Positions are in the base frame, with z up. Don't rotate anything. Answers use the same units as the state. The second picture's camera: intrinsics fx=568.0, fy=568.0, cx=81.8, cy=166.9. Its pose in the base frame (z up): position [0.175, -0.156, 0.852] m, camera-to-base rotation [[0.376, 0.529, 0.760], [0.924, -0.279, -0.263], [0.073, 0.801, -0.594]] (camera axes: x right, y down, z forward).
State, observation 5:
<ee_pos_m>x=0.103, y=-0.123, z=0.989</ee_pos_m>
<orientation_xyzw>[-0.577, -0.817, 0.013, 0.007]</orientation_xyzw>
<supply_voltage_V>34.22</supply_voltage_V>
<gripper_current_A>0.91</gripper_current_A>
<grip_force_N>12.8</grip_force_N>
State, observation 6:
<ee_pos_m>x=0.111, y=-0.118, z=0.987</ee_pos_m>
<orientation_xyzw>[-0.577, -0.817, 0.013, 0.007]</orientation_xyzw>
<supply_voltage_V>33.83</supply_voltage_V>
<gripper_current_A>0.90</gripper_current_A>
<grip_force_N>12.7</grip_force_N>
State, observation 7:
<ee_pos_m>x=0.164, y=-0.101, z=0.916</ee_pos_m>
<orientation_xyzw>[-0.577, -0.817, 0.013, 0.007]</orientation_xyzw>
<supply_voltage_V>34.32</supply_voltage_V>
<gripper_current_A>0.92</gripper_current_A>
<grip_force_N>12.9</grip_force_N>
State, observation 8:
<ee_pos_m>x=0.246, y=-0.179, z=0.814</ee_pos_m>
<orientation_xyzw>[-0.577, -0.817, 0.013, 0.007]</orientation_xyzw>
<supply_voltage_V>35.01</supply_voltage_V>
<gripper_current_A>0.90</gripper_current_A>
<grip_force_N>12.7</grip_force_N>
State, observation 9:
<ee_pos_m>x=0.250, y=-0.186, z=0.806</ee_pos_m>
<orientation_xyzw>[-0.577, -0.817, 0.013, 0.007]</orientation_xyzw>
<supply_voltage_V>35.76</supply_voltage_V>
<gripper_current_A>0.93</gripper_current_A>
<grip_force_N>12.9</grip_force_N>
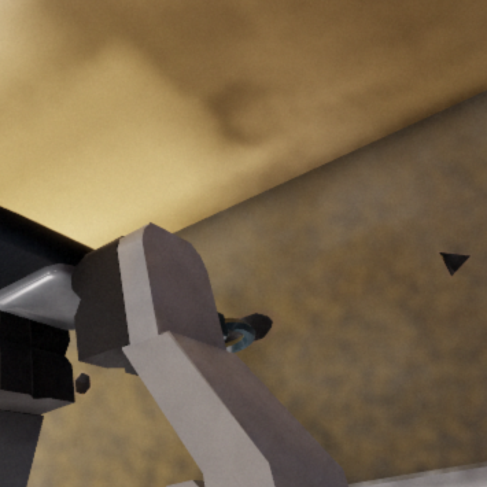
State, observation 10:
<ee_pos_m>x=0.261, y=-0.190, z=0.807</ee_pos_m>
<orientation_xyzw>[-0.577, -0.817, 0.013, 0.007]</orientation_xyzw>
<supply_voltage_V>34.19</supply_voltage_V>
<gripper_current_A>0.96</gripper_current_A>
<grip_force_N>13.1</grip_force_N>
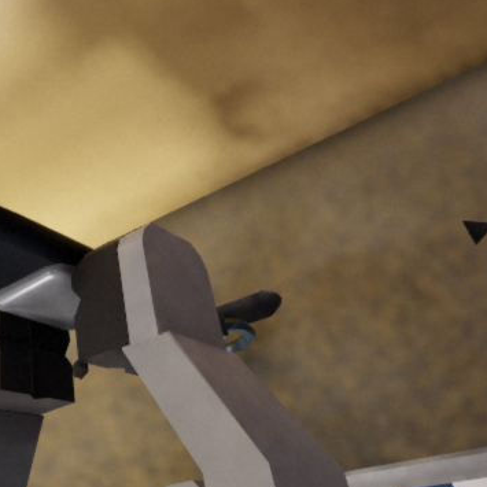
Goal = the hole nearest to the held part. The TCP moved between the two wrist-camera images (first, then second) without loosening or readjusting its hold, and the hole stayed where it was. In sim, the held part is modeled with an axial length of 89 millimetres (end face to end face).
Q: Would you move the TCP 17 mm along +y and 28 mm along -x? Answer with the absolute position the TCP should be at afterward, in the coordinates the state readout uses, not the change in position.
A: x=0.233, y=-0.173, z=0.807
